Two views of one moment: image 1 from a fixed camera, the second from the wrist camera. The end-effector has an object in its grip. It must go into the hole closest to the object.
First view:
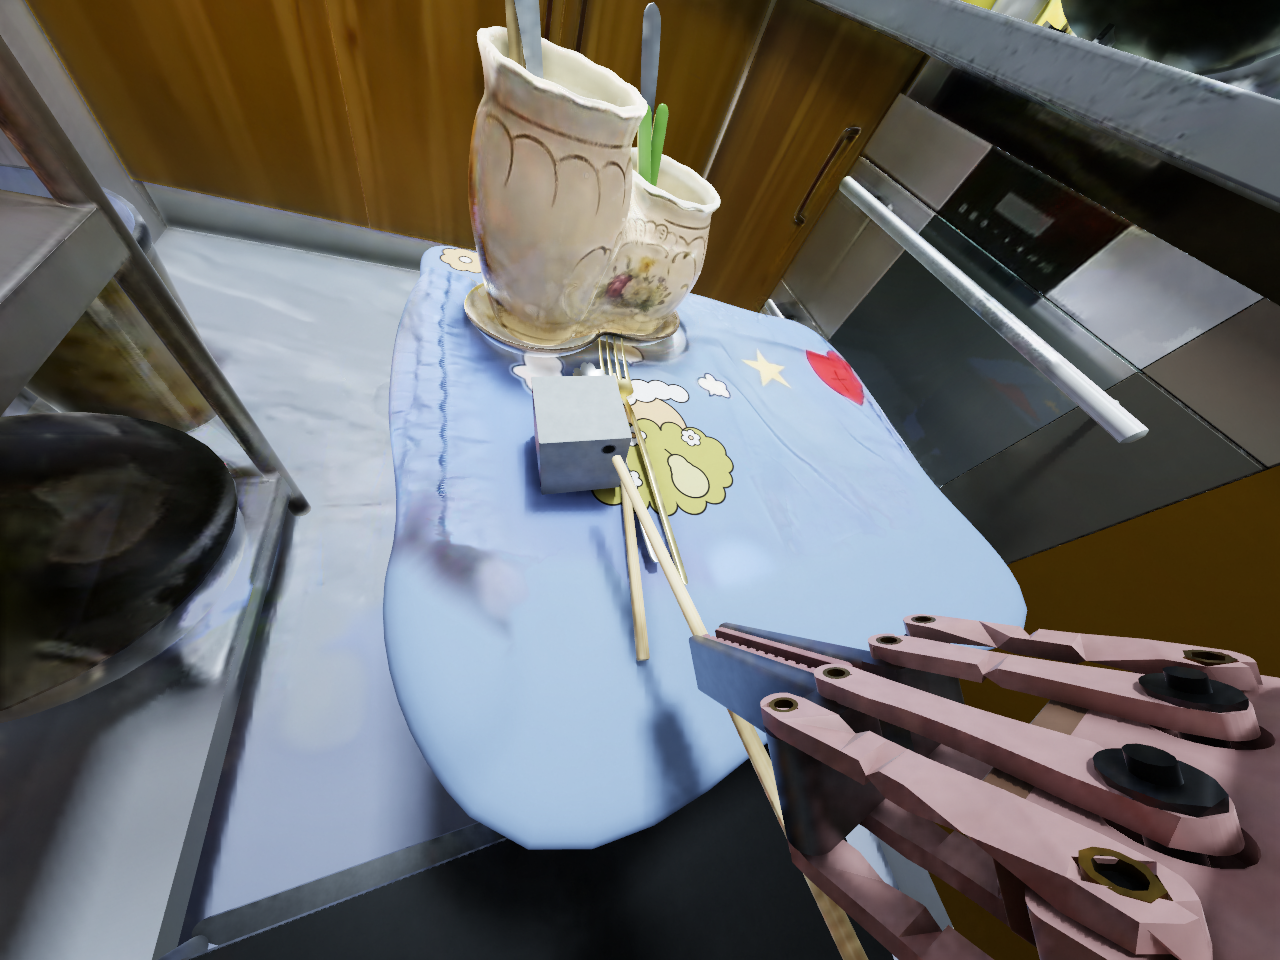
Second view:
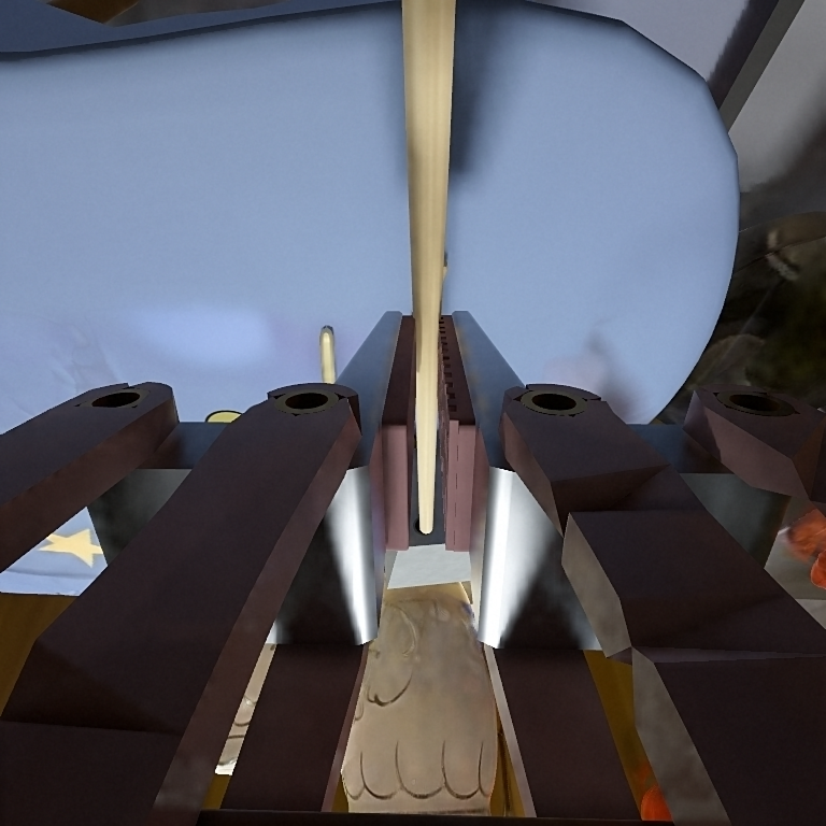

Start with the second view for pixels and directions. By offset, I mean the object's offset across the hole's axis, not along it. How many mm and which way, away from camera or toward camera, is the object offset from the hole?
6 mm toward the camera.
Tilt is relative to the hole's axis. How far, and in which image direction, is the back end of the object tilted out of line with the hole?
8° to the left
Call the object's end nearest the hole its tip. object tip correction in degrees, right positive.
-8
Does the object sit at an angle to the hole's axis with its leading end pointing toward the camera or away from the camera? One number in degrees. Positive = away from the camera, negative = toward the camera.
6
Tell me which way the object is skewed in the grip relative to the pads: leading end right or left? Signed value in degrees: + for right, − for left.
0
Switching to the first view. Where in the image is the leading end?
(615, 457)
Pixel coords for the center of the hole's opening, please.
(608, 449)
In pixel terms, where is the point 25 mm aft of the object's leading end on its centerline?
(633, 494)
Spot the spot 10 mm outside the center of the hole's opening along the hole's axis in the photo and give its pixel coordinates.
(612, 463)
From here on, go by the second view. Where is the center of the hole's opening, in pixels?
(423, 526)
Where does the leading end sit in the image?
(426, 528)
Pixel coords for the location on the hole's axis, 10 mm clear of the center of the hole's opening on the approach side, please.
(426, 515)
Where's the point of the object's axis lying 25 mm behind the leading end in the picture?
(426, 501)
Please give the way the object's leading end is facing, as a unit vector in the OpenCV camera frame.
[0.02, 0.60, 0.80]
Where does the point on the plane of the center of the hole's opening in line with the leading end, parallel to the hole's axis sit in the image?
(422, 538)
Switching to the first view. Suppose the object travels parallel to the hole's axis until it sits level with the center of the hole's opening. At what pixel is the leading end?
(612, 442)
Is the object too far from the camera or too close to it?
Too close to the camera, by 5 mm.
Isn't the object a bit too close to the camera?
Yes
